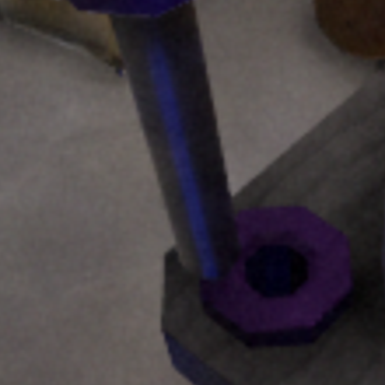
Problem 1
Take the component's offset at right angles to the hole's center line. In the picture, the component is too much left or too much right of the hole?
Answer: Too much left
